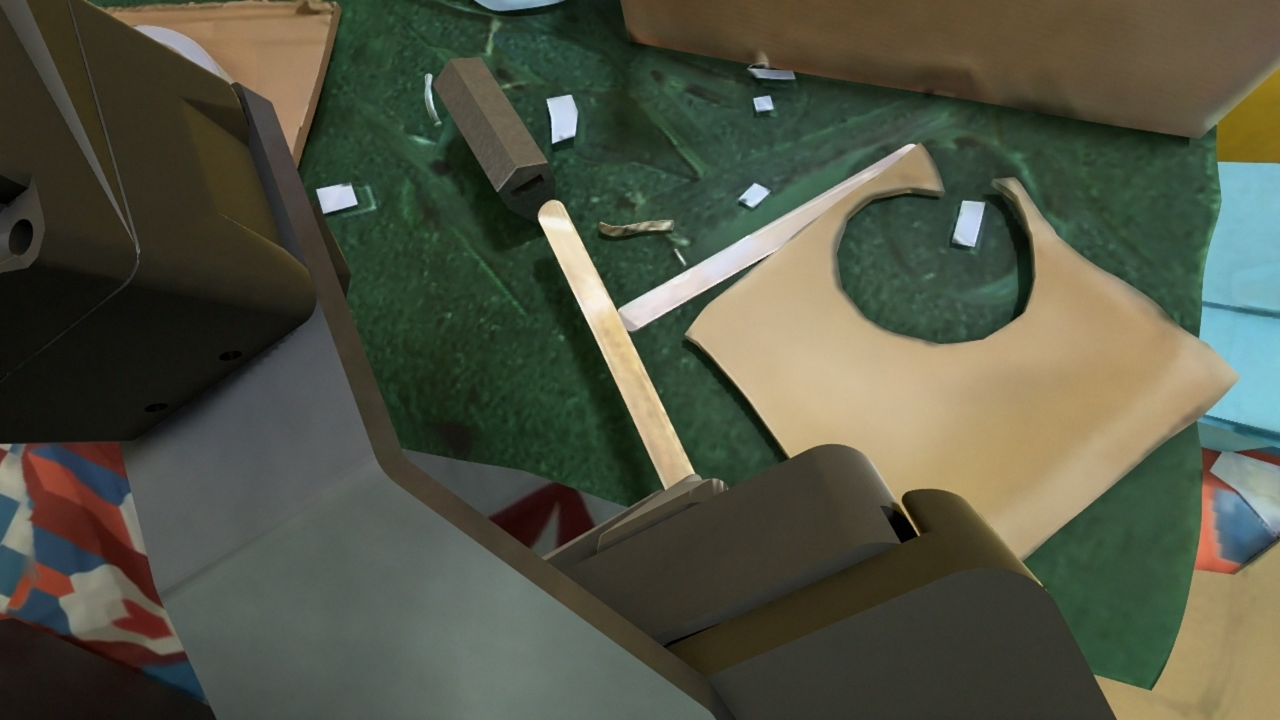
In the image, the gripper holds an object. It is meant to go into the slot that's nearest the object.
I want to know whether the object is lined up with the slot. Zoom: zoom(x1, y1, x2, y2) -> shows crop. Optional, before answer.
zoom(480, 140, 650, 310)
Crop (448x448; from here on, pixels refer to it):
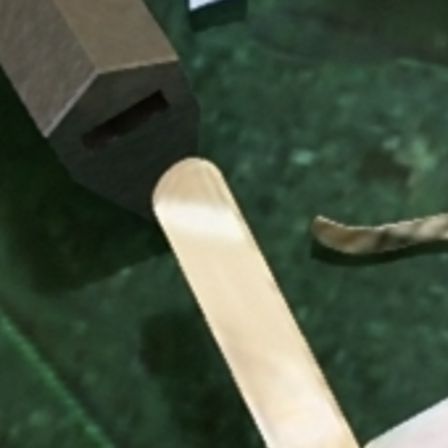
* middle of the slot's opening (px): [125, 122]
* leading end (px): [176, 170]
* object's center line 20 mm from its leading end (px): [240, 304]
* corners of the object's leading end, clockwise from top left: [149, 186], [194, 148], [204, 154], [159, 191]
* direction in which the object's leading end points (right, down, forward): [-0.42, -0.86, 0.30]
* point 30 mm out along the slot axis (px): [241, 309]
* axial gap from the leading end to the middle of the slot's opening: 10.4 mm
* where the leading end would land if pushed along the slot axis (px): [137, 106]
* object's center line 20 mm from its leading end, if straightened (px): [256, 297]
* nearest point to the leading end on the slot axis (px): [164, 185]
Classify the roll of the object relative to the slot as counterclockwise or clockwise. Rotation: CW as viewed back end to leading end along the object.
counterclockwise
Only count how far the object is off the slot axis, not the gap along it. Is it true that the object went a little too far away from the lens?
No
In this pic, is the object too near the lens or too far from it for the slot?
Too near
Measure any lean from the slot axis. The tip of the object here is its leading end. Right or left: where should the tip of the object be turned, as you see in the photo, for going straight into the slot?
left
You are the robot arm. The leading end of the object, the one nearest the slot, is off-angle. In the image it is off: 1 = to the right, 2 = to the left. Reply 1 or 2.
1
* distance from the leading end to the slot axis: 2.6 mm
